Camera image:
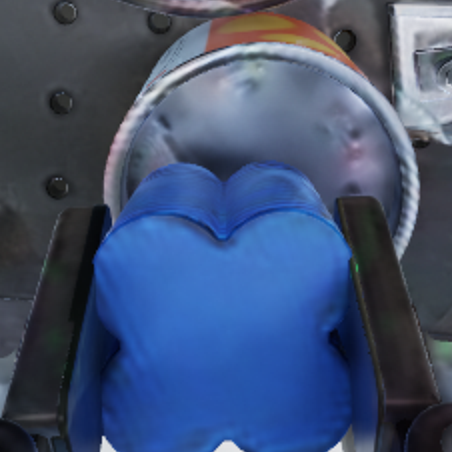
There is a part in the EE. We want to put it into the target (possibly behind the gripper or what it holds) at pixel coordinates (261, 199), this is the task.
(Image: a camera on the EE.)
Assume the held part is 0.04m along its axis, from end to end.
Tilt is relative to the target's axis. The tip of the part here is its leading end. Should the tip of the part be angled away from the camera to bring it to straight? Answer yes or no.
no
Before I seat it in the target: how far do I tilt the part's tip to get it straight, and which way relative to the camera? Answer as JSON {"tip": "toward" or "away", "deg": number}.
{"tip": "toward", "deg": 10}
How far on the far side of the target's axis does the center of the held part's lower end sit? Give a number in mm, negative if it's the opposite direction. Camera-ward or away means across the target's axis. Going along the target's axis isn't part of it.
8
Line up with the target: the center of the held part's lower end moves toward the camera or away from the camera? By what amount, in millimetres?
8 mm toward
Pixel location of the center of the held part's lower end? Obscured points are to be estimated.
[226, 254]
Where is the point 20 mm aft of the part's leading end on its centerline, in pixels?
[225, 290]
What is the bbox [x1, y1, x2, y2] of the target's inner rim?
[121, 61, 400, 323]
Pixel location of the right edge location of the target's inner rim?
[402, 191]
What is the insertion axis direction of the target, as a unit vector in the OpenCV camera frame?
[-0.02, -0.25, 0.97]
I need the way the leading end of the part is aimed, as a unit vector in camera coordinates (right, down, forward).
[-0.02, -0.07, 1.00]
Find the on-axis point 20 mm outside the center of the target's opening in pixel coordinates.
[267, 243]
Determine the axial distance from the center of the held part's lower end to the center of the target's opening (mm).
8
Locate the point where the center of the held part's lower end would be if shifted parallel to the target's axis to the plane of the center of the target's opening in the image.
[226, 236]
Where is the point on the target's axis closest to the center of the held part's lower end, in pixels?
[263, 215]
